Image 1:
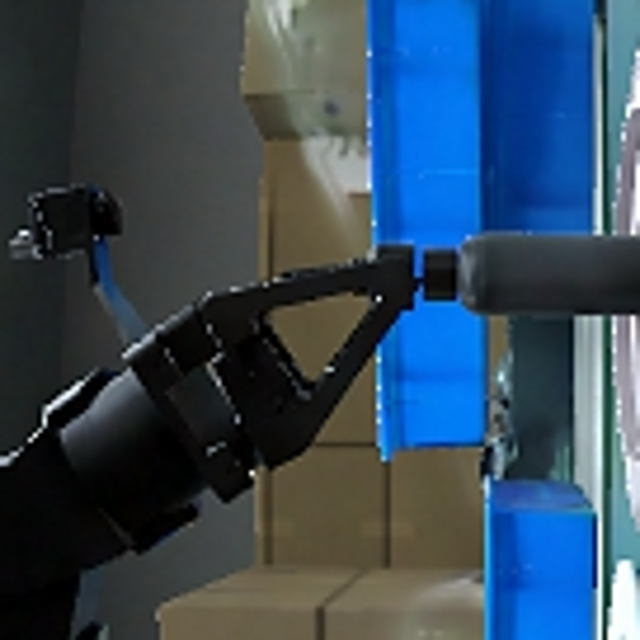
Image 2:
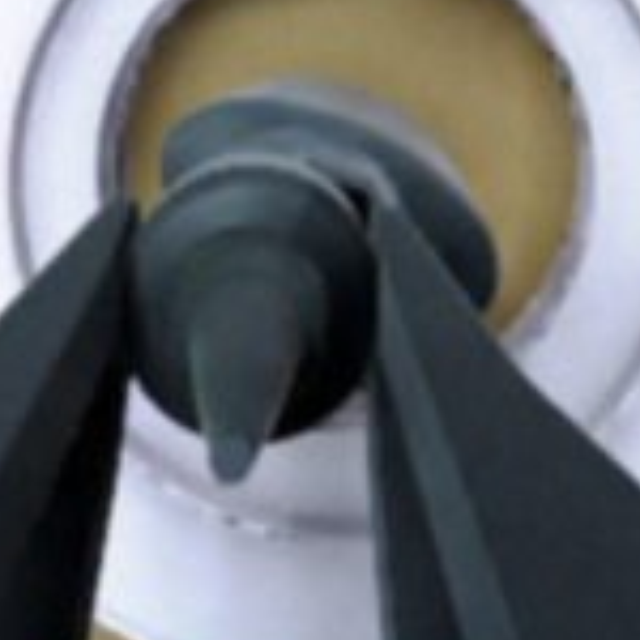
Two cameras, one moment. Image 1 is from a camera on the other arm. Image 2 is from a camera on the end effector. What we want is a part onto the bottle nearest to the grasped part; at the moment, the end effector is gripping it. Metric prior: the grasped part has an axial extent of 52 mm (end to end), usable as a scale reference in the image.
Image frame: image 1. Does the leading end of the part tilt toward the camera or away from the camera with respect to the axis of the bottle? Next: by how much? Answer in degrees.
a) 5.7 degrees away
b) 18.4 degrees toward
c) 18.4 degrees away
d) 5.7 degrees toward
a
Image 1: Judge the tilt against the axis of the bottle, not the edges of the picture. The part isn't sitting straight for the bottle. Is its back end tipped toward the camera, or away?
Toward
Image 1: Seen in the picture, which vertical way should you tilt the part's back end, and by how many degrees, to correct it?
Down, 1.8°
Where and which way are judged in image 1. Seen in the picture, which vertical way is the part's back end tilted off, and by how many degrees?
Up, 1.8°
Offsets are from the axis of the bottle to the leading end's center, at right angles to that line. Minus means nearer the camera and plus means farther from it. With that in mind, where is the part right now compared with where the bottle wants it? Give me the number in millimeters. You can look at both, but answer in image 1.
+6.7 mm
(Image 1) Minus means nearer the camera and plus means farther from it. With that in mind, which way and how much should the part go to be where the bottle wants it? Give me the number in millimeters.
-6.7 mm
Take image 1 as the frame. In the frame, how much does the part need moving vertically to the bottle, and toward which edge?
1.5 mm, toward the top edge
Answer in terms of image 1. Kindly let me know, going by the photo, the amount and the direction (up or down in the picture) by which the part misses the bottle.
Down, 1.5 mm
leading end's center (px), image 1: [414, 277]
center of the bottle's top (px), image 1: [422, 273]
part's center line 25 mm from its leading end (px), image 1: [350, 276]
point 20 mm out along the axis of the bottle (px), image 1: [370, 274]
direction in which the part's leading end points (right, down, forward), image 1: [1.00, 0.02, 0.09]
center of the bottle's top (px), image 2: [315, 253]
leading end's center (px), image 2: [253, 271]
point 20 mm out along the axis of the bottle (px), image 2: [302, 300]
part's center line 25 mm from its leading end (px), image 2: [246, 333]
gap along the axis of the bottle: 3.4 mm
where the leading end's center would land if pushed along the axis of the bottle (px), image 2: [257, 264]
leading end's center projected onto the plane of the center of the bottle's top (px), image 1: [423, 277]
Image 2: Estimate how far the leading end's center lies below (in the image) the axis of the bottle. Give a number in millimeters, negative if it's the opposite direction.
1.4
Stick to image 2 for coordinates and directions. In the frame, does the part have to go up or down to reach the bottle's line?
It has to go up in the frame.
